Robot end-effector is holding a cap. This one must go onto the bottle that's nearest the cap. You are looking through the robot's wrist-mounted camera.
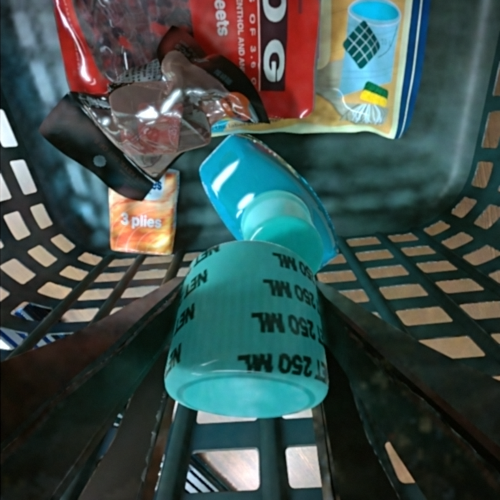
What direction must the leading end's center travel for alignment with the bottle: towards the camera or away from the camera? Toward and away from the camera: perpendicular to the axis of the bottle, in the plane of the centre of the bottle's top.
Towards
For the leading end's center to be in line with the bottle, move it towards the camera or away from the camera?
Towards
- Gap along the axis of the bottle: 10.8 mm
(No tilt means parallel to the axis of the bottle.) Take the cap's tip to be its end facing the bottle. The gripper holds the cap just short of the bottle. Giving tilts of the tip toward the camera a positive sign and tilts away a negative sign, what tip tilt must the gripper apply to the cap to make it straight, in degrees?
-21.1°
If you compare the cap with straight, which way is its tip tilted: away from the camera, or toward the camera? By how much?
Toward the camera, 21.1 degrees
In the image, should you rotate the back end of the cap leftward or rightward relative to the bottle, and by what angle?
Rightward, 3.9°
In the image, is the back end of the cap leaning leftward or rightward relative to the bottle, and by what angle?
Leftward, 3.9°
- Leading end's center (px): [250, 282]
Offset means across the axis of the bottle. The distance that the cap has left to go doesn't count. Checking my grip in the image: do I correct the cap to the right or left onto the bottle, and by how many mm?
Right, 10.3 mm
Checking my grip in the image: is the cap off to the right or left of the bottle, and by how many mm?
Left, 10.3 mm
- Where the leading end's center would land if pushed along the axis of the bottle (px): [250, 264]
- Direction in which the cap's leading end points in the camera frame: [0.03, -0.71, 0.70]
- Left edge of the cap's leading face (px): [189, 285]
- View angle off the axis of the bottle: 26.1 deg
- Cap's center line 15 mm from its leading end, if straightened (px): [249, 318]
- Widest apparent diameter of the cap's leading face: 126 px
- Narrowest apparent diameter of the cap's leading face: 79 px
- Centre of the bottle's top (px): [283, 256]
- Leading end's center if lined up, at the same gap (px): [288, 274]
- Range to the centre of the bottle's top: 8.0 cm
